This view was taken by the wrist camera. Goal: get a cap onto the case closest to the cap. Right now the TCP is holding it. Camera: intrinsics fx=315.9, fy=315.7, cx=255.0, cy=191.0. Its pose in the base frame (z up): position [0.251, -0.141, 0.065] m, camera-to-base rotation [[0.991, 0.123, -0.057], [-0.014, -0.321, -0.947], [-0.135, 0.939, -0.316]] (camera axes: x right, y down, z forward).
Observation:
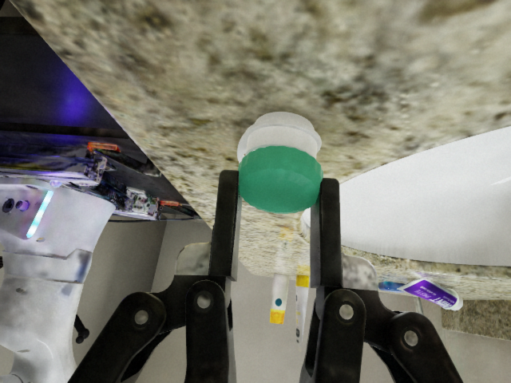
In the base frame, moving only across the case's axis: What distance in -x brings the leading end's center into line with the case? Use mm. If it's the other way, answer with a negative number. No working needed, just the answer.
0.6
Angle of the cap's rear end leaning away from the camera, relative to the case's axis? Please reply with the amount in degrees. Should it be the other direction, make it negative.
-15
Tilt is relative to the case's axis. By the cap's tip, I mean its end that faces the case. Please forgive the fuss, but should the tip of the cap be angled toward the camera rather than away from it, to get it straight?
Yes
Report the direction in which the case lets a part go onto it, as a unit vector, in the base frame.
[0.00, 0.00, -1.00]
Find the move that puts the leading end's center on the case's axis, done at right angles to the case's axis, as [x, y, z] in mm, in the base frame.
[-0.6, -0.2, 0.0]
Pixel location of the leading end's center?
(280, 174)
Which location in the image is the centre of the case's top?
(280, 161)
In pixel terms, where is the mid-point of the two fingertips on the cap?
(278, 181)
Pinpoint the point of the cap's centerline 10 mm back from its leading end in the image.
(277, 196)
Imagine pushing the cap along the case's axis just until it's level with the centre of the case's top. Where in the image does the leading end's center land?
(281, 161)
